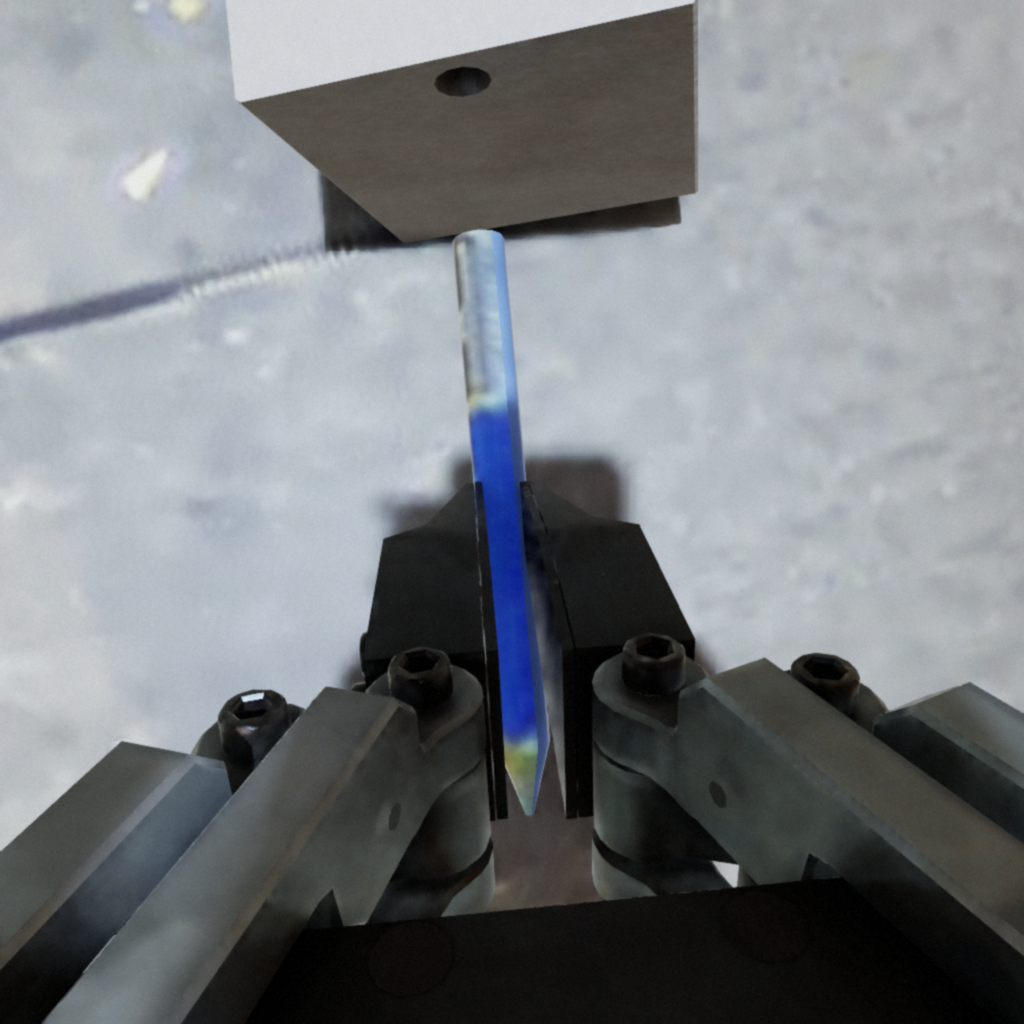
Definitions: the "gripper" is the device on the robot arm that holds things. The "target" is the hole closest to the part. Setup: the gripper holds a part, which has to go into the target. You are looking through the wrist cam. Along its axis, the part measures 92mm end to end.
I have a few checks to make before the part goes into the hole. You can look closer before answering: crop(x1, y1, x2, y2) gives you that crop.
crop(250, 0, 790, 540)
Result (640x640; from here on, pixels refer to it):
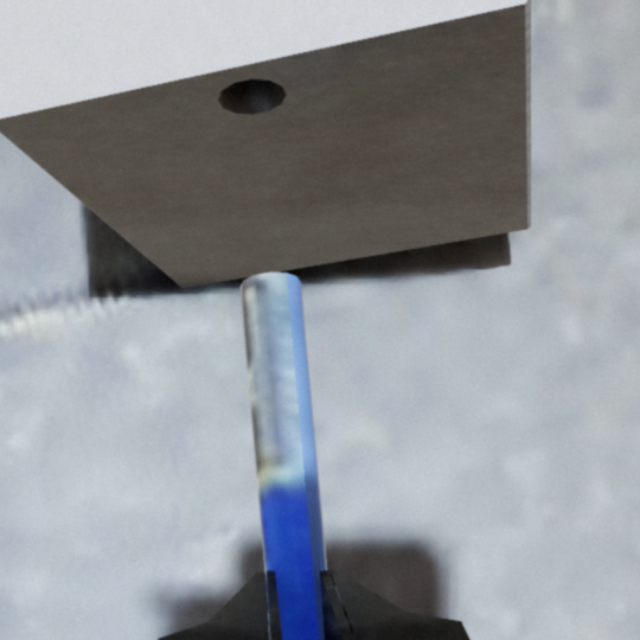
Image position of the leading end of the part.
[270, 284]
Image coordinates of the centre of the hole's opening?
[252, 97]
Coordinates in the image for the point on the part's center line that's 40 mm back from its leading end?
[296, 574]
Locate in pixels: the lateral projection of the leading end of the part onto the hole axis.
[269, 280]
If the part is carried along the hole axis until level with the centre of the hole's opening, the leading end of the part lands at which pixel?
[253, 104]
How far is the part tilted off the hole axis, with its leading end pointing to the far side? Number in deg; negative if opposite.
3.8
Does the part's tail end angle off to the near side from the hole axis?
yes
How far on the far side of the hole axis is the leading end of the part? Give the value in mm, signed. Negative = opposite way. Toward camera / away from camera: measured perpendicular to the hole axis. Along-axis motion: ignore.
1.8
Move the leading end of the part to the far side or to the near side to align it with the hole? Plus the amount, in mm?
near side, 1.8 mm
